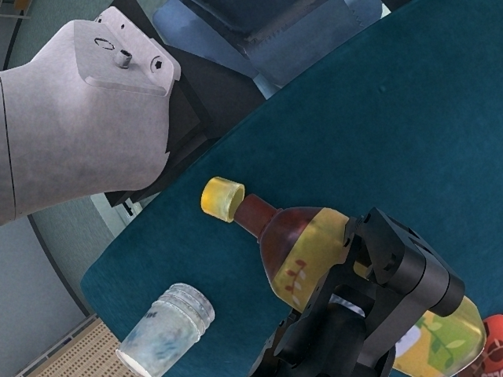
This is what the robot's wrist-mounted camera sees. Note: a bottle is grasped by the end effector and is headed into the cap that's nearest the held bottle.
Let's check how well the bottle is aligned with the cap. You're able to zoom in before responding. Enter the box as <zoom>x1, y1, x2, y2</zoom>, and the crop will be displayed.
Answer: <zoom>180, 130, 360, 310</zoom>
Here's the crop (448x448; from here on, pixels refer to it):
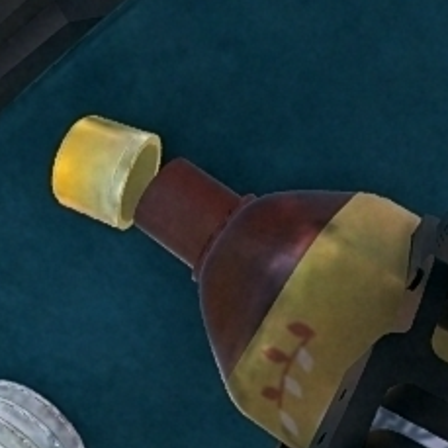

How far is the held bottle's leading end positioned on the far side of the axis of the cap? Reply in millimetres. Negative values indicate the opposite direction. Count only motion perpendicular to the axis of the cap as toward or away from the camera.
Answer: -3.5

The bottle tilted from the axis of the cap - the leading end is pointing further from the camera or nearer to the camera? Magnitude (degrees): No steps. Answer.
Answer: 6° further

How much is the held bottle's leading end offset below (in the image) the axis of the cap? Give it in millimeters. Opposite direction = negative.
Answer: 0.6

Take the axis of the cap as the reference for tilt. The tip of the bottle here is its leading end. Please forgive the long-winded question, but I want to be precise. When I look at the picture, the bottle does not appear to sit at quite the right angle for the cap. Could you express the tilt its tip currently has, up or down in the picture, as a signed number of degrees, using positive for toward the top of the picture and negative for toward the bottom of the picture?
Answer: +14°

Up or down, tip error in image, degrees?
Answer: Up 14°

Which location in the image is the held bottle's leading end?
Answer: (160, 192)

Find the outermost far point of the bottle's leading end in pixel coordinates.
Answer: (172, 197)

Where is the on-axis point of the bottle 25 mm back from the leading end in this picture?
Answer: (228, 238)

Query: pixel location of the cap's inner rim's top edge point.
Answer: (154, 142)

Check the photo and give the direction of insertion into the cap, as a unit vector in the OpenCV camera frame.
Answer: [-0.92, -0.31, 0.25]

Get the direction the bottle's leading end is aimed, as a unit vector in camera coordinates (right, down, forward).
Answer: [-0.78, -0.51, 0.36]

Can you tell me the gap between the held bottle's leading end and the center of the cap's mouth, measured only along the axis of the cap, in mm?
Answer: 8.1

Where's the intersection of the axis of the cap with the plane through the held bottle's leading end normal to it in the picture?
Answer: (163, 191)

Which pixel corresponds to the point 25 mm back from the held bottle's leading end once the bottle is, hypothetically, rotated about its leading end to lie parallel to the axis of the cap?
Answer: (239, 220)
